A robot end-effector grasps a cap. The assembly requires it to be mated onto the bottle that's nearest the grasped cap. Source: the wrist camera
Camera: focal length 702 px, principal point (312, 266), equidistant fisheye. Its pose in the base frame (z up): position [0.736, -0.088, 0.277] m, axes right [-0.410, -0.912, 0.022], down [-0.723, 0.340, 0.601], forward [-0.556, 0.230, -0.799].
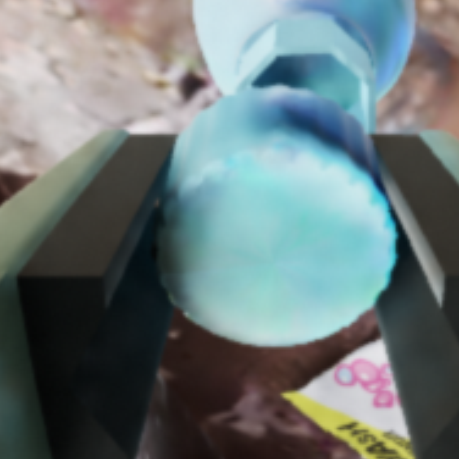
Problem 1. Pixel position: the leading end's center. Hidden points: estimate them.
(274, 182)

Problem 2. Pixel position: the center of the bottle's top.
(307, 111)

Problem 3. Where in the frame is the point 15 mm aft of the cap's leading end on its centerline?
(274, 241)

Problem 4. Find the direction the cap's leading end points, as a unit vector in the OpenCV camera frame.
[-0.05, -0.60, 0.80]

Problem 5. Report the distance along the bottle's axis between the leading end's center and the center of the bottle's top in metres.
0.025 m

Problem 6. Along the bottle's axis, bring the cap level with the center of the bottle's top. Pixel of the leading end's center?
(278, 112)

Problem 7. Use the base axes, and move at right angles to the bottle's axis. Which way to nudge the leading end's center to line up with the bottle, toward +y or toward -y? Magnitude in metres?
-y, 0.005 m

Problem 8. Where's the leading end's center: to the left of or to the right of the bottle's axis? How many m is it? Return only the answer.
left, 0.005 m

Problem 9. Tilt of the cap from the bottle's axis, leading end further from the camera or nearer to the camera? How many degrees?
0 degrees

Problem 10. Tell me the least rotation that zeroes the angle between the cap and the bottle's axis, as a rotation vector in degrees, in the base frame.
[-1, 1, 0]

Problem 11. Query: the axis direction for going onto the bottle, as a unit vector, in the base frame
[0.00, 0.00, -1.00]

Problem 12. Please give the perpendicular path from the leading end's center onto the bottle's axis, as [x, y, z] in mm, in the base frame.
[-2.1, -4.7, 0.0]

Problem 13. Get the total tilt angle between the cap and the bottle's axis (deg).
1 degree
